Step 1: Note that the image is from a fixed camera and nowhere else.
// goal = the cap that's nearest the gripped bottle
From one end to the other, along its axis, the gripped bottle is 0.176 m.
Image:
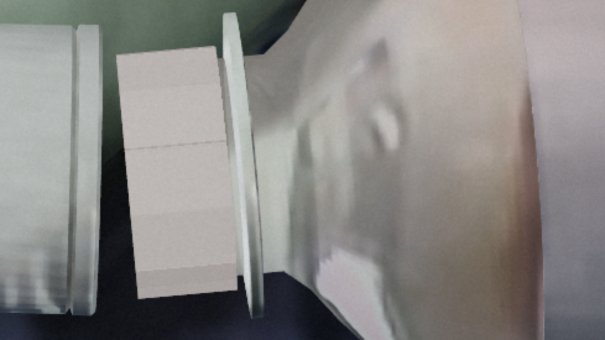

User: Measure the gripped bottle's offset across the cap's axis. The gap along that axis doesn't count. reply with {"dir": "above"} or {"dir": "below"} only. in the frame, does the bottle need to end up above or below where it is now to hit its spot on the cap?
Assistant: {"dir": "above"}
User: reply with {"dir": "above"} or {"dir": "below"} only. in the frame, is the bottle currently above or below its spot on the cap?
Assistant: {"dir": "below"}
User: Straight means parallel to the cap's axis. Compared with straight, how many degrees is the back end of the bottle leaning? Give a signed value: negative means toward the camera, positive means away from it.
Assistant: -2°
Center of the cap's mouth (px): (98, 169)
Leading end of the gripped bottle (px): (127, 175)
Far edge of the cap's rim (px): (96, 169)
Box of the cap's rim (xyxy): [94, 41, 102, 298]
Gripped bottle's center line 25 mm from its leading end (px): (314, 158)
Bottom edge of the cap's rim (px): (95, 300)
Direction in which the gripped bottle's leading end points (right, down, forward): [-1.00, 0.09, 0.00]
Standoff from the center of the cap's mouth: 4 mm
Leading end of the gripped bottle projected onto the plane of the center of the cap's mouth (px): (98, 175)
